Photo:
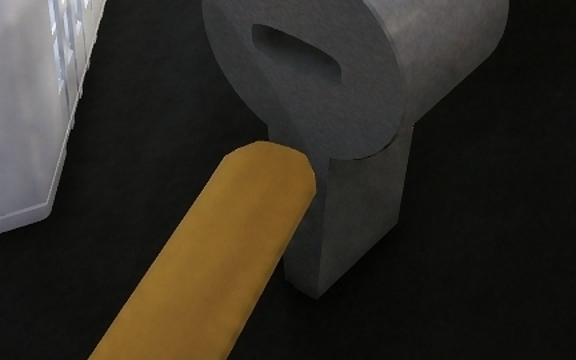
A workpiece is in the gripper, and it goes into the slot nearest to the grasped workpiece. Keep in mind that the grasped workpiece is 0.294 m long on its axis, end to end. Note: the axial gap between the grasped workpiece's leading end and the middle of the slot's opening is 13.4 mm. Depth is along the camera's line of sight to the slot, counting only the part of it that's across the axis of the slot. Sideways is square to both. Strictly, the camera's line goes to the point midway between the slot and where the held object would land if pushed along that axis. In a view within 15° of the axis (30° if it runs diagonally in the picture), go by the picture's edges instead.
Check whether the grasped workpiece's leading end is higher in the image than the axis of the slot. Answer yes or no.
No
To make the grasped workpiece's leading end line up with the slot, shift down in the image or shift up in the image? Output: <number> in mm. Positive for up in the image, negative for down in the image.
+13.8
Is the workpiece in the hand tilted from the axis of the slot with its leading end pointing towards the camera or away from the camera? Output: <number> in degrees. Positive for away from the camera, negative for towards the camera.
+7
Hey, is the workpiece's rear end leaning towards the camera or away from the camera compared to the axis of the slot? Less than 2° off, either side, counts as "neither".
Towards
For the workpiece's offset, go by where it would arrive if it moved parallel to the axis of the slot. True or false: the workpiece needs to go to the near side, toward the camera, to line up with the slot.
True
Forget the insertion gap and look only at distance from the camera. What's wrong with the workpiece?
Too far from the camera.
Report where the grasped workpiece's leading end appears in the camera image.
(281, 154)
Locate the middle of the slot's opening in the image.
(294, 55)
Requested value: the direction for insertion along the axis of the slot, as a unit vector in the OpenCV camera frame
[0.74, -0.55, 0.40]
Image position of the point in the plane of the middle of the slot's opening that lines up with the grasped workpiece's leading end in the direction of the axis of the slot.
(323, 119)
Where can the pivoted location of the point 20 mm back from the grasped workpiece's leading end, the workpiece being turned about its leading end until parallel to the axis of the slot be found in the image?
(214, 210)
